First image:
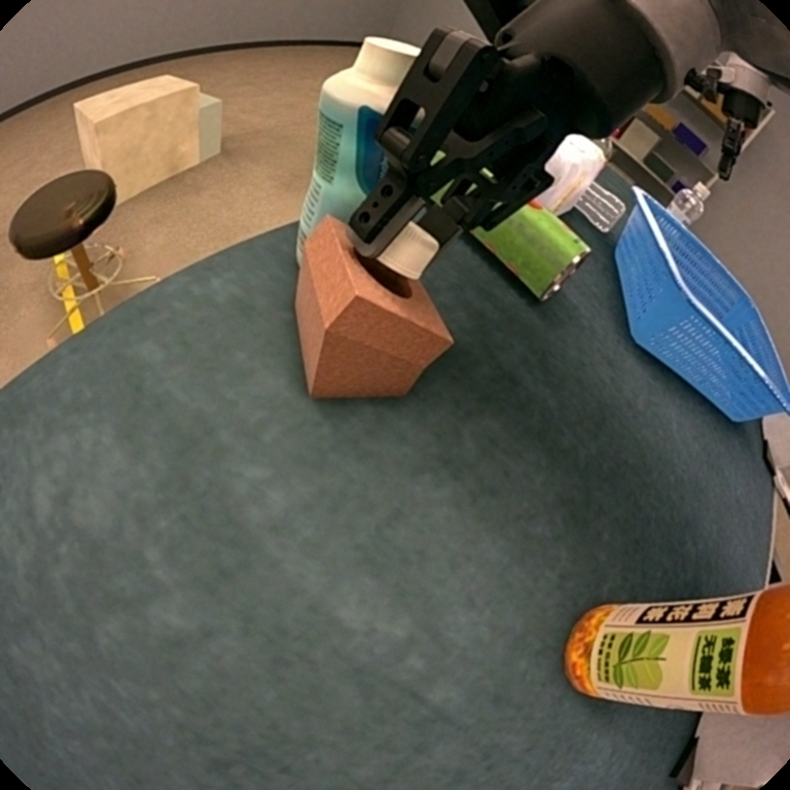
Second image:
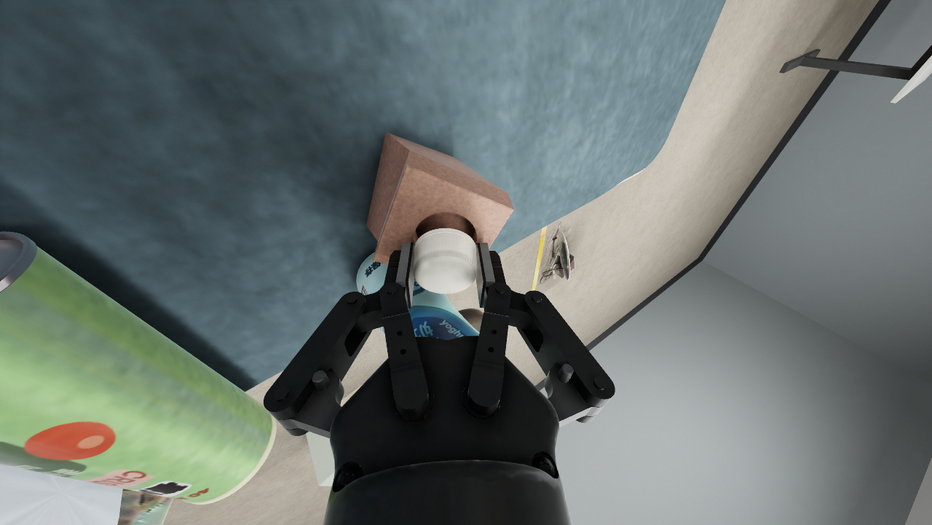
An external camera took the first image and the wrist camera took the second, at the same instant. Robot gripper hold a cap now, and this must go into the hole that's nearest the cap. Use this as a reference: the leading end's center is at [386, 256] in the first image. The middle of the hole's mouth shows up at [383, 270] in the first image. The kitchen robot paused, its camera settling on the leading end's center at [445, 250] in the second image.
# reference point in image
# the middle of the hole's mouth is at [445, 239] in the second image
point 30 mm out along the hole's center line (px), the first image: [422, 230]
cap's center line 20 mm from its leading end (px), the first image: [408, 226]
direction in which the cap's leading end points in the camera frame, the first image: [-0.56, 0.69, 0.45]
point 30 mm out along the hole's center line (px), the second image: [446, 269]
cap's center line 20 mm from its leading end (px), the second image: [445, 275]
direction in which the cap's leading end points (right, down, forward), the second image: [-0.05, -0.76, 0.65]
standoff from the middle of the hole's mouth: 6.1 mm
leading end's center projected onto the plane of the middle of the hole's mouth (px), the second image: [445, 245]
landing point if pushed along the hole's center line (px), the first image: [379, 264]
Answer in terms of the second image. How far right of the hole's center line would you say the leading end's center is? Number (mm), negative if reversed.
-0.3
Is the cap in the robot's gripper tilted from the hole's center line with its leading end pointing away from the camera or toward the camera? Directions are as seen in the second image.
toward
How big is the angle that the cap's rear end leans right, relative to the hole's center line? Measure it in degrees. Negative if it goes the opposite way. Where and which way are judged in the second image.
0
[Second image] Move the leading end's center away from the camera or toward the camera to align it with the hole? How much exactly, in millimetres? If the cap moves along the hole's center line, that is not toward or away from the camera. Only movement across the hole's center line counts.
toward, 4.5 mm
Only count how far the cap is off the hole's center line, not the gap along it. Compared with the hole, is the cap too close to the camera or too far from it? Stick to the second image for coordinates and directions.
Too far
